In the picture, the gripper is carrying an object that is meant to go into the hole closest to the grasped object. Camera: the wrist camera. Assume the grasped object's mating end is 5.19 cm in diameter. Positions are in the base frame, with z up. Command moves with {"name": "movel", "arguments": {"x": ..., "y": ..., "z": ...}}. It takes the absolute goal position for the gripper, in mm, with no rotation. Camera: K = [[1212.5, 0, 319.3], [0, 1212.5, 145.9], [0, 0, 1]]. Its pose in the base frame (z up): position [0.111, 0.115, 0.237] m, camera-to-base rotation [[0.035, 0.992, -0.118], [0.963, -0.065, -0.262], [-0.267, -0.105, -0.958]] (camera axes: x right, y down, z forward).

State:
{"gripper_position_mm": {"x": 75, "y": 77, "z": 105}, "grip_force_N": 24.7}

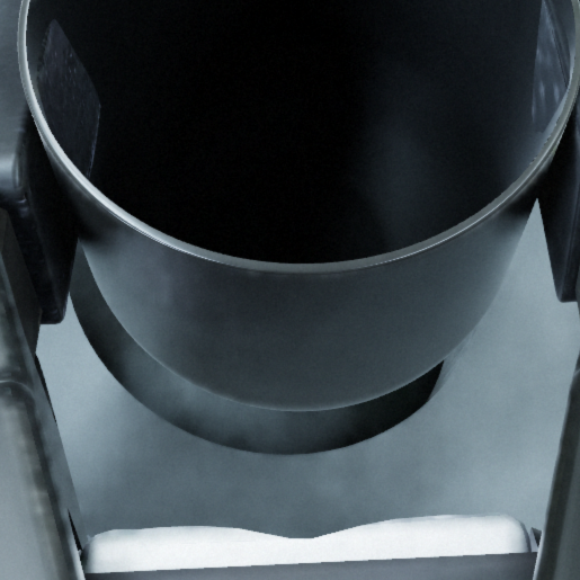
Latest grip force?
24.7 N
